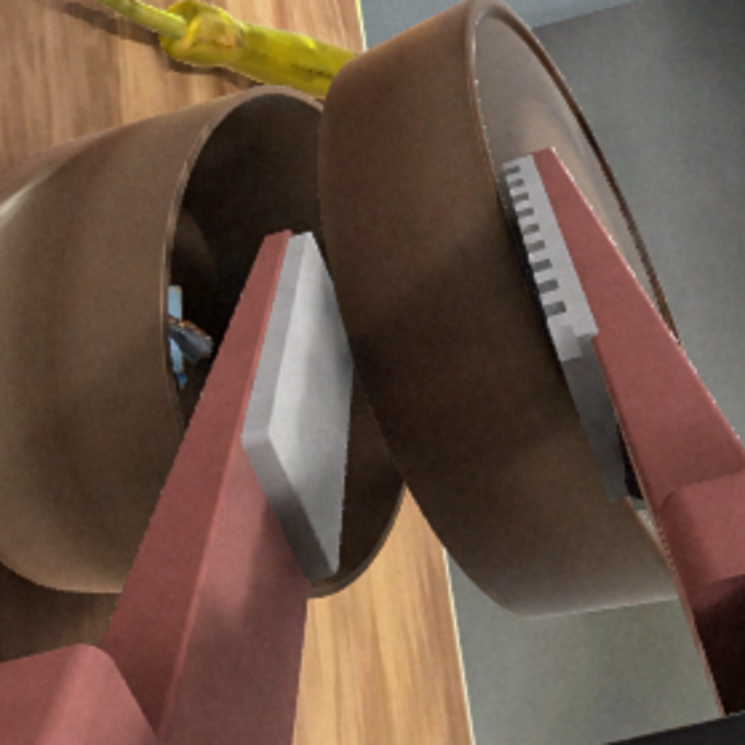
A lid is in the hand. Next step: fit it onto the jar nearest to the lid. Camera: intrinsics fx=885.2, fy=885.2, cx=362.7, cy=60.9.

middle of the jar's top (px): (319,318)
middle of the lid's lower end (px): (468,302)
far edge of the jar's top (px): (415,305)
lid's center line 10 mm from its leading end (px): (518,284)
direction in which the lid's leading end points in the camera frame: [-0.85, 0.40, 0.35]
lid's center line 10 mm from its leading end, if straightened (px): (521,294)
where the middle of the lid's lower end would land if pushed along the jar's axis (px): (304,325)
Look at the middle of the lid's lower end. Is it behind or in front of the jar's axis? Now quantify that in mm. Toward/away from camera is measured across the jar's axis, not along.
in front, 6.1 mm
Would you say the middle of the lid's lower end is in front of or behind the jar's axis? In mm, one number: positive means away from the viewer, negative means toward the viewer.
-6.1
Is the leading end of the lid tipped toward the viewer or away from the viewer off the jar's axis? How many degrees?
0°
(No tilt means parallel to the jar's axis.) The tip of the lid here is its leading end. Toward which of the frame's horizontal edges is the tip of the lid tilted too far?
Toward the bottom edge
